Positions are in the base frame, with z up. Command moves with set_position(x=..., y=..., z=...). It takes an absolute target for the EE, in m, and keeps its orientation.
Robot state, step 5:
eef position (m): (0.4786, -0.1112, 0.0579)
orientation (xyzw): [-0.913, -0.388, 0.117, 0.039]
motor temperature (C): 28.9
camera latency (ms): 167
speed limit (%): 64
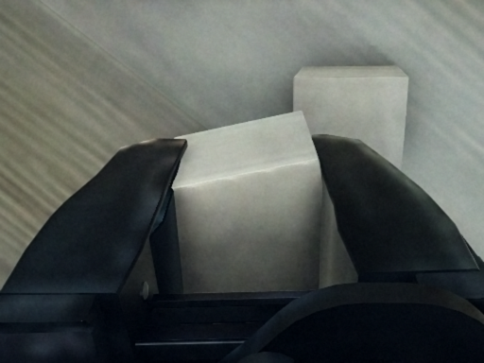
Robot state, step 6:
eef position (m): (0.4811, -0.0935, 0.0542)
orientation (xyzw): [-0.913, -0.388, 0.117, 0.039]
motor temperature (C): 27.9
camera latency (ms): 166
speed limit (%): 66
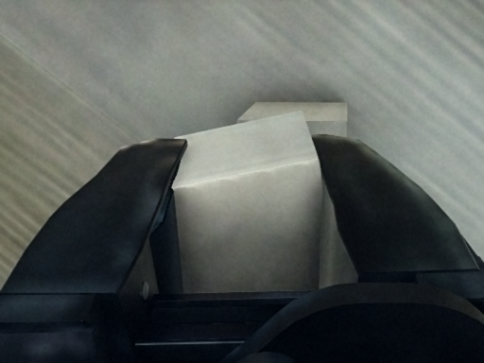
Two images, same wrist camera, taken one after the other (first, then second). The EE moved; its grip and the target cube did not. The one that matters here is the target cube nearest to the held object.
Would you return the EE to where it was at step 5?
set_position(x=0.4786, y=-0.1112, z=0.0579)
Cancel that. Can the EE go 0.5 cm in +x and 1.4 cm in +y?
set_position(x=0.4861, y=-0.0795, z=0.0542)
